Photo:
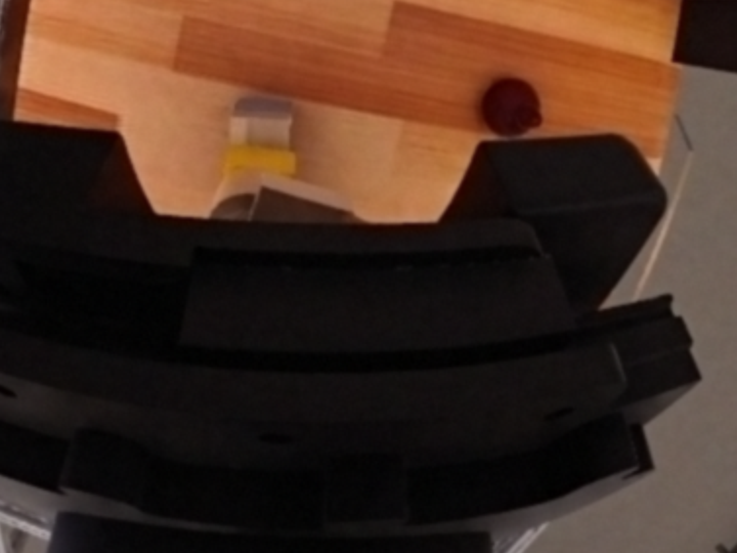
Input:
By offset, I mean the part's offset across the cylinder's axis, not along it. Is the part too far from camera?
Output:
No

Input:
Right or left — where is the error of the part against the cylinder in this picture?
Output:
Right

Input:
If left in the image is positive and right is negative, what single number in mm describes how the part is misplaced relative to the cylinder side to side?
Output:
-14.4 mm
